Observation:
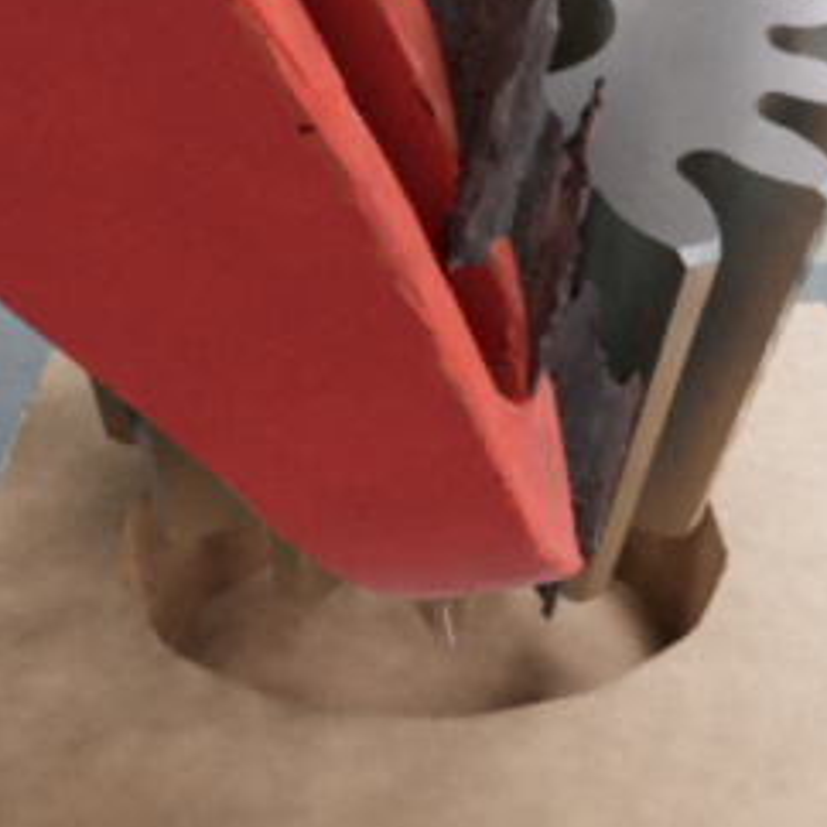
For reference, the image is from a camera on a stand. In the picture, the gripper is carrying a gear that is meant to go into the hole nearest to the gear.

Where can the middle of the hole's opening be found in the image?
(431, 516)
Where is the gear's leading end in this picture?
(431, 366)
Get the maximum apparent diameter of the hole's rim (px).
607 px
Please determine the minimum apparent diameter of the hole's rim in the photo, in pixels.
323 px
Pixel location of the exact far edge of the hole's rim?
(431, 392)
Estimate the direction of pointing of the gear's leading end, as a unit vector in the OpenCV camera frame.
[-0.14, 0.60, 0.79]
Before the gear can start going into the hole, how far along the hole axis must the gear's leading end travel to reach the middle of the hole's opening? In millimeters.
12 mm
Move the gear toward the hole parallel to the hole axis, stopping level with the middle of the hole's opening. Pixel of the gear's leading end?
(431, 518)
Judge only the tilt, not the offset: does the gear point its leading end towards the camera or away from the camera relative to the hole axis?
away
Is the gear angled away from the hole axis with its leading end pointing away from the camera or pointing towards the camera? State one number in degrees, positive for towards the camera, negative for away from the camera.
-21
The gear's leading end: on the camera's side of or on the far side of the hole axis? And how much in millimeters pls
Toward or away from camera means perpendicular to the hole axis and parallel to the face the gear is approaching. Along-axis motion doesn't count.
0 mm
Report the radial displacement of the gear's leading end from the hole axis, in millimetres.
0 mm
